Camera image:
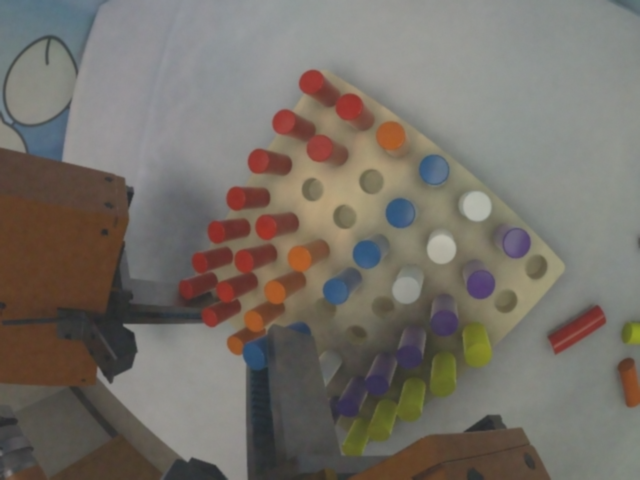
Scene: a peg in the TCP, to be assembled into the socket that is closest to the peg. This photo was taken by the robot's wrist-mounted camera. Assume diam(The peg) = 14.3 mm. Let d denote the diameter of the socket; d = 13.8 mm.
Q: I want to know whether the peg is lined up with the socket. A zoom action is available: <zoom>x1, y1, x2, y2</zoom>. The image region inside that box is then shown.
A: <zoom>240, 260, 380, 400</zoom>
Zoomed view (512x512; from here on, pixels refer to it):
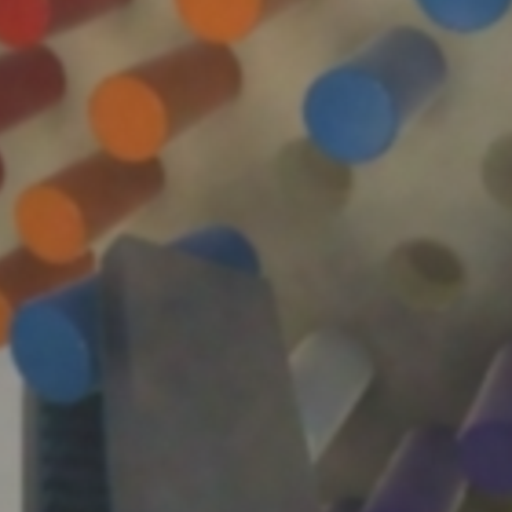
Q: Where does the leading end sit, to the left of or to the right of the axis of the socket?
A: left
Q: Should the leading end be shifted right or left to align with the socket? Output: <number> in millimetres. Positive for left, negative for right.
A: -3.2
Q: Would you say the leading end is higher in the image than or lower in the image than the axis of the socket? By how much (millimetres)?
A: lower, 5.1 mm
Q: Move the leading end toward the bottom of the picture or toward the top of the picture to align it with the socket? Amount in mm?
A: up, 5.1 mm
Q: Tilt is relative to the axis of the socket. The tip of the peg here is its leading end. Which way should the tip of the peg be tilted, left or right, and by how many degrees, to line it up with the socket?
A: Left, 9.4 degrees
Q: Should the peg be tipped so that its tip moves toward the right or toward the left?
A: Its tip should move toward the left.
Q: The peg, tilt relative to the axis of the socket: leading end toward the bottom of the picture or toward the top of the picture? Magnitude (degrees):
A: down, 4.0°
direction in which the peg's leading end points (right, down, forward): [0.51, -0.05, 0.86]
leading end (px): (224, 266)
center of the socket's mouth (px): (313, 175)
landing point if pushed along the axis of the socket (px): (296, 199)
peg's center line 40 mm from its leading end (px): (48, 353)
